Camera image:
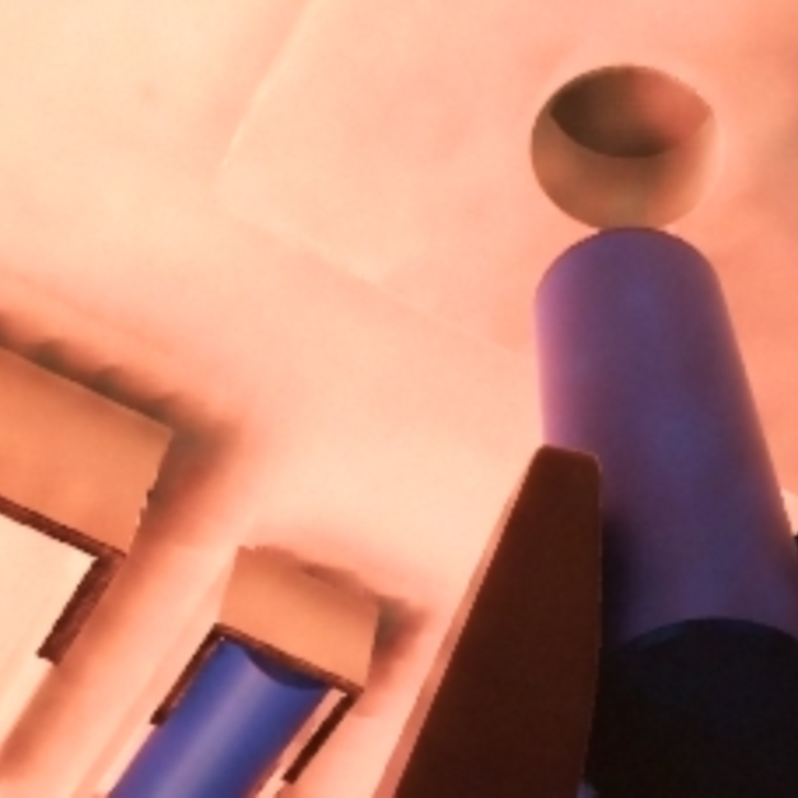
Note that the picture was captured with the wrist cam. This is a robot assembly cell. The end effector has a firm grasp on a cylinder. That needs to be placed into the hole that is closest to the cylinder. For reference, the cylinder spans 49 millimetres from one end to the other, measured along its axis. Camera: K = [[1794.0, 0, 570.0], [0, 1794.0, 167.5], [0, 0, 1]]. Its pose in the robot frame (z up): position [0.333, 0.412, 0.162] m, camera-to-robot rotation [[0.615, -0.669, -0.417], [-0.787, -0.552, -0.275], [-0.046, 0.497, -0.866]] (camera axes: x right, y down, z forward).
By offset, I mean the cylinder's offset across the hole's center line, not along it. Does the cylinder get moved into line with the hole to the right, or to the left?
left
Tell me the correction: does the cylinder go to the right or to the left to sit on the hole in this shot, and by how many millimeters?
To the left, 0.6 millimeters
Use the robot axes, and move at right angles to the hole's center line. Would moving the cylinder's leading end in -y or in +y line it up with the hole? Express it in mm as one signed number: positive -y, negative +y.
-2.7
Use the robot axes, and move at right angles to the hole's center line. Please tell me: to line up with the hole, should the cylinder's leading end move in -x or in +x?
+x
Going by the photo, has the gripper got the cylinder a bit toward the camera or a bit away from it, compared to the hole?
A bit away from the camera, 3.6 mm.
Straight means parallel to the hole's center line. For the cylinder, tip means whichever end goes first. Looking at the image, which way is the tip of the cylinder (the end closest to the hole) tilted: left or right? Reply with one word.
left
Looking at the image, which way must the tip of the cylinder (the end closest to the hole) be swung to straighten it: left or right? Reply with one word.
right
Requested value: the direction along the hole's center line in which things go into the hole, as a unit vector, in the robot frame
[0.00, 0.00, -1.00]
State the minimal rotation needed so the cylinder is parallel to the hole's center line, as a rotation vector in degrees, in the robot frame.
[-2, -8, 0]
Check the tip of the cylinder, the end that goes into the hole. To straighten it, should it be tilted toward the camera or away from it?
Toward the camera
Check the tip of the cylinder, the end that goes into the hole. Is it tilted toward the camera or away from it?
Away from it
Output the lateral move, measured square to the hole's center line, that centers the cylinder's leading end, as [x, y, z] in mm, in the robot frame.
[2.5, 2.7, 0.0]
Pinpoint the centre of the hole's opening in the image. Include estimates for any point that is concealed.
(626, 151)
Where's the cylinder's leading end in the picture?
(628, 310)
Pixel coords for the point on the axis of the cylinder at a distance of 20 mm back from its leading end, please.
(653, 446)
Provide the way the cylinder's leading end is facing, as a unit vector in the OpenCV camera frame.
[-0.06, -0.42, 0.91]
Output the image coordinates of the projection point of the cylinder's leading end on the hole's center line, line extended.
(621, 272)
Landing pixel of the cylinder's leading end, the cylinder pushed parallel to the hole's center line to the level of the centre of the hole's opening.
(632, 186)
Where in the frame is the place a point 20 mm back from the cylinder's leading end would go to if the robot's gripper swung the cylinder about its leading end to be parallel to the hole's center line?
(623, 467)
